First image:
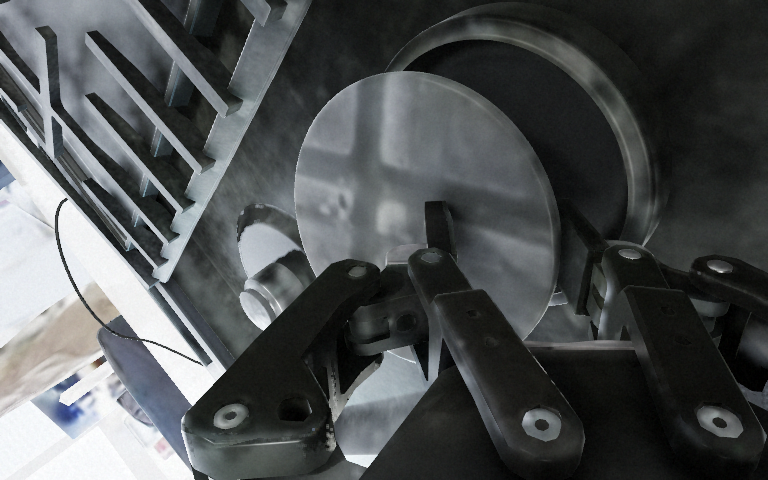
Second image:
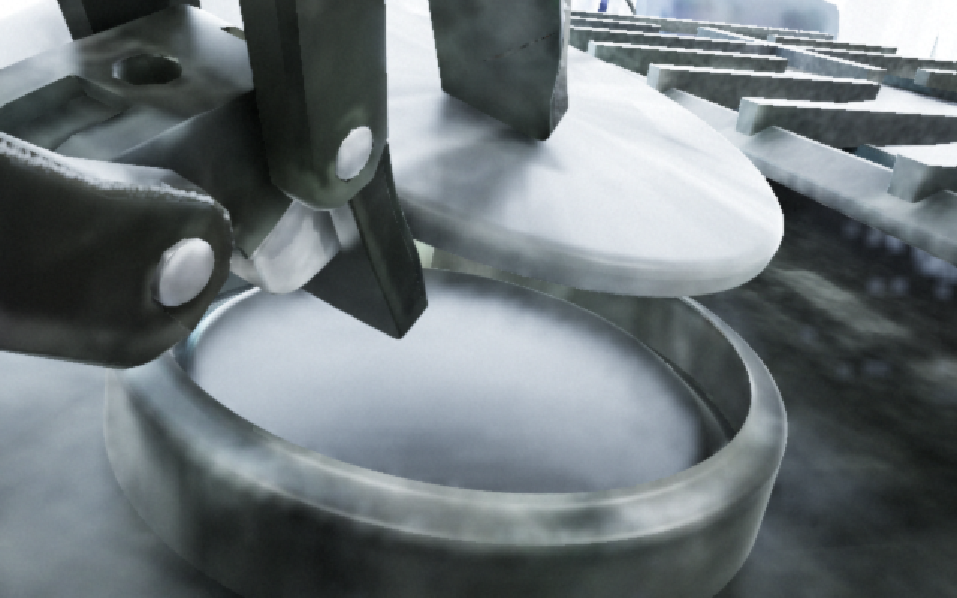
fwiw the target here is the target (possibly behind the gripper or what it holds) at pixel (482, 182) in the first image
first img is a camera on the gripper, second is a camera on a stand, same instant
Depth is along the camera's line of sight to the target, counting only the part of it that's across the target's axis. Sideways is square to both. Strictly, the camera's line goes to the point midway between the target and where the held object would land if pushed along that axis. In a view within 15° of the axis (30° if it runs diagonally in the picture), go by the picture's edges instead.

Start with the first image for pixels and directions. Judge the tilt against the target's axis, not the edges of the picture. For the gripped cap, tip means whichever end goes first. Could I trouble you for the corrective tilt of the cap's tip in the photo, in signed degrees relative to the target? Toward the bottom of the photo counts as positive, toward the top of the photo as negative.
-6°

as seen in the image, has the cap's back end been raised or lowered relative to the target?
it's been raised.

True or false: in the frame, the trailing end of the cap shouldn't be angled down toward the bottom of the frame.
False

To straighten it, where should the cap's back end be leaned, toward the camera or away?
It should be leaned away from the camera.

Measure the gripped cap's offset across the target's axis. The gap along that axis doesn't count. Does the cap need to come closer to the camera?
Yes.

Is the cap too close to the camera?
No.

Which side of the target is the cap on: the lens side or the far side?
the far side
